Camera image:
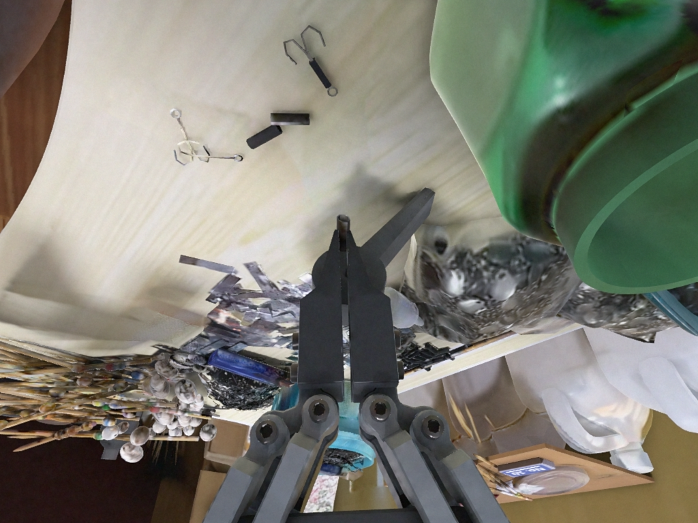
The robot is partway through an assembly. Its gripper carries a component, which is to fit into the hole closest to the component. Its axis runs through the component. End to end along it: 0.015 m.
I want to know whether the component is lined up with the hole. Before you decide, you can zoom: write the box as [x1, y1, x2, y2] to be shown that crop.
[290, 200, 390, 300]
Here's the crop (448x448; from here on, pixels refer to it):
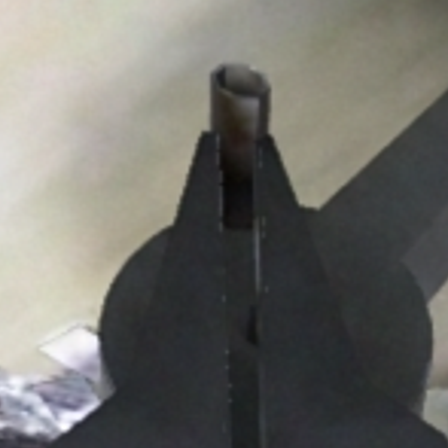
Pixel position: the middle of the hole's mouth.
(266, 326)
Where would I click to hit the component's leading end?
(237, 212)
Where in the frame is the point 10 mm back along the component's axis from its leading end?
(239, 125)
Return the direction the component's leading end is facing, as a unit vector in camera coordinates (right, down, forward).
[-0.03, 0.69, 0.72]
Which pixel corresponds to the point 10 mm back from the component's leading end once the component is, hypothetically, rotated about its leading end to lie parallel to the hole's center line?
(238, 133)
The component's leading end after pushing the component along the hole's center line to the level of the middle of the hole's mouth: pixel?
(234, 338)
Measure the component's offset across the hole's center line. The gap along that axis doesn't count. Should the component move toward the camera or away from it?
away
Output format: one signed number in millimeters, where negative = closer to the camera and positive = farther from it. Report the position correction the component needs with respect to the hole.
1.5
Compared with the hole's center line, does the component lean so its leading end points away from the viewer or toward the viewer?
Toward
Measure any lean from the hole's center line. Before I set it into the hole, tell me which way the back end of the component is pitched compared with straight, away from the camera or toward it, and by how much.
Away from the camera by 6°
